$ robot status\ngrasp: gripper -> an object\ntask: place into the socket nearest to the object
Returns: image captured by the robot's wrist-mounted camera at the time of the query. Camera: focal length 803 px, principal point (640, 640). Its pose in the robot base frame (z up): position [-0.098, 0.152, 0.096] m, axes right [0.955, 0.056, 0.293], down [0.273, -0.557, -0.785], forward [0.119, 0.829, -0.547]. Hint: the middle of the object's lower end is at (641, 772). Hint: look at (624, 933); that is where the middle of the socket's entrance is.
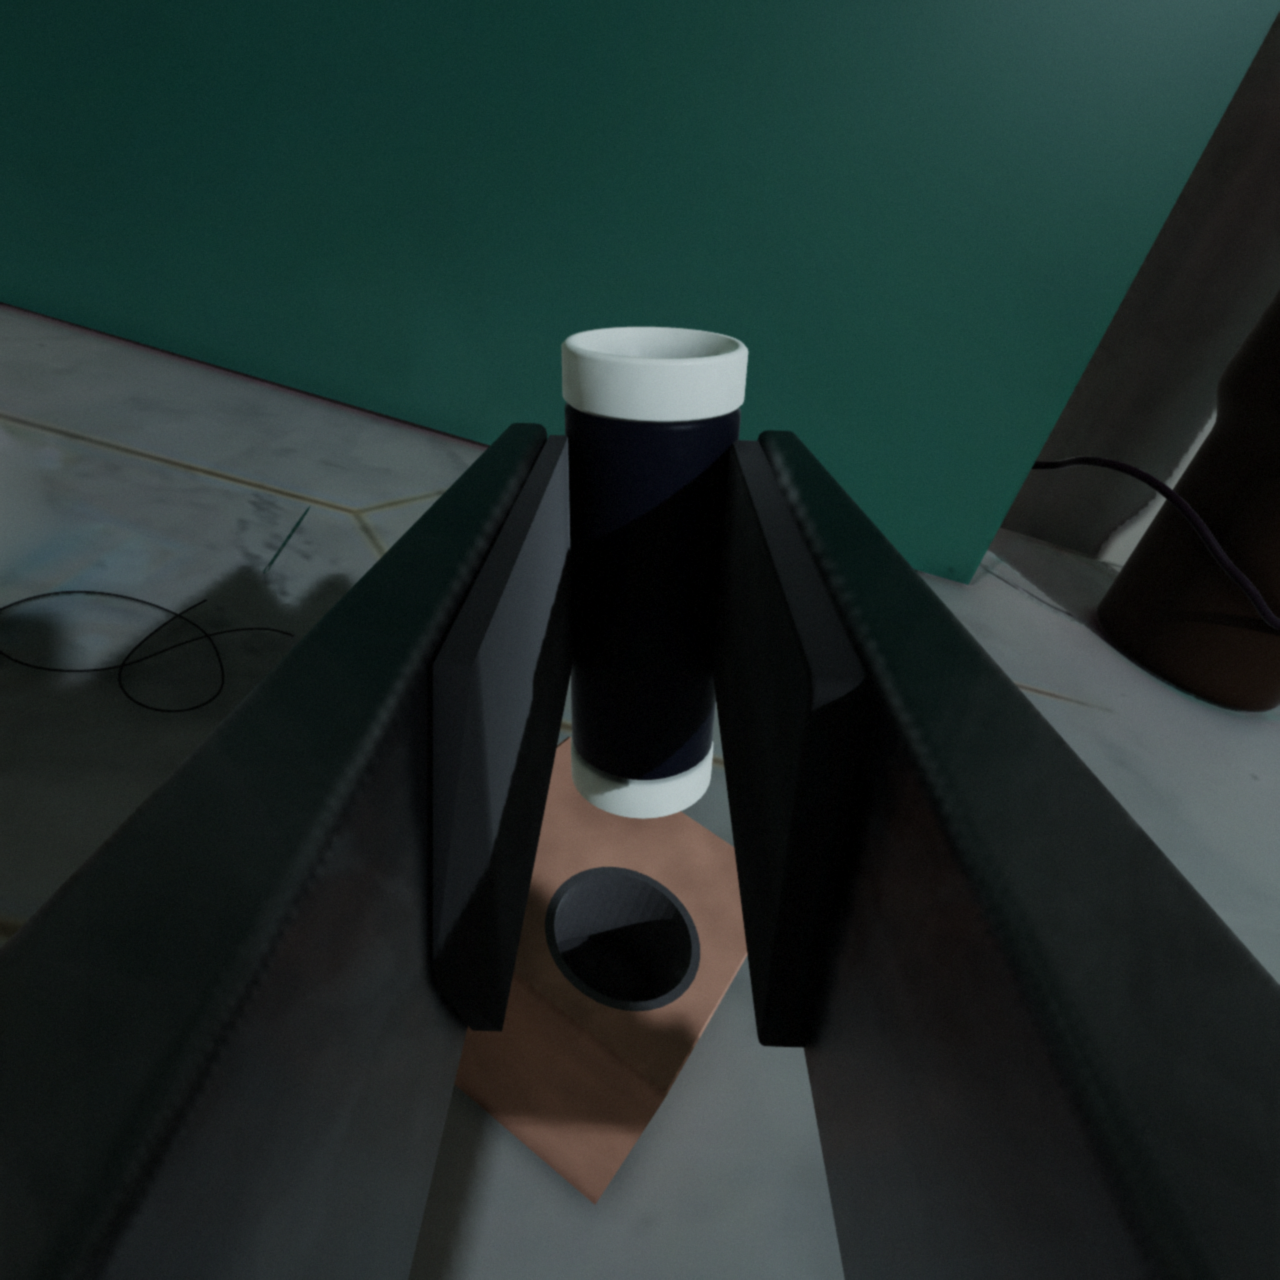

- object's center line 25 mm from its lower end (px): (646, 614)
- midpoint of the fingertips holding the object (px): (648, 558)
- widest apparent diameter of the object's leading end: 139 px
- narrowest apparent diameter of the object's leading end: 90 px
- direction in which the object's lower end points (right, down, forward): [-0.02, 0.86, 0.50]
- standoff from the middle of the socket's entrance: 22.6 mm
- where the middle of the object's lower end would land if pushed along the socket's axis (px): (597, 874)
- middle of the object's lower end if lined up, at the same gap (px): (673, 831)

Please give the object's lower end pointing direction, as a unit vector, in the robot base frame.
[0.27, -0.07, -0.96]

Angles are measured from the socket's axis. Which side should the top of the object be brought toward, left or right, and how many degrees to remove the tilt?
Right, 16°

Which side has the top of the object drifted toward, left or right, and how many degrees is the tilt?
Left, 16°

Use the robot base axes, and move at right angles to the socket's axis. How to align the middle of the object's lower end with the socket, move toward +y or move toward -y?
-y

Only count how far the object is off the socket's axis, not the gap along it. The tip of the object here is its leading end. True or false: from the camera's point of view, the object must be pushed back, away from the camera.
False

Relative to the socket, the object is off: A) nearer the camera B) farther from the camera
B

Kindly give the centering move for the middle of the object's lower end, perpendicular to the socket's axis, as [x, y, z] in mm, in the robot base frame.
[4.9, -9.2, 0.0]
